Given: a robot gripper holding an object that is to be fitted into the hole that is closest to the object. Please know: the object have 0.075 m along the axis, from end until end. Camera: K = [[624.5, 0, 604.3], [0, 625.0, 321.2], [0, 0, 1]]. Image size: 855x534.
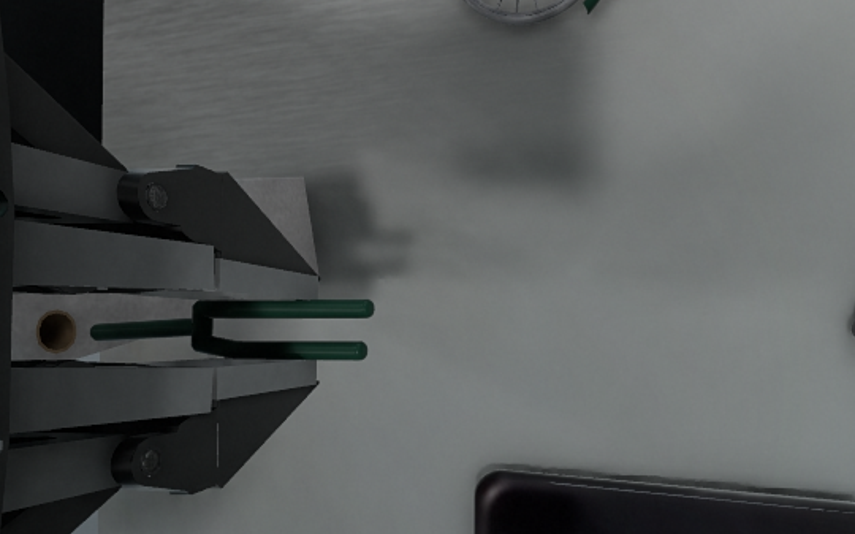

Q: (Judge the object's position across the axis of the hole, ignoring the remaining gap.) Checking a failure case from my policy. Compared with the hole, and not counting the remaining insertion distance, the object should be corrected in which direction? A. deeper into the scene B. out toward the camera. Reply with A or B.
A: A
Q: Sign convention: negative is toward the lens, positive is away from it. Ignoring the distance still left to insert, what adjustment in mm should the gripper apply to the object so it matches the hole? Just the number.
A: 2
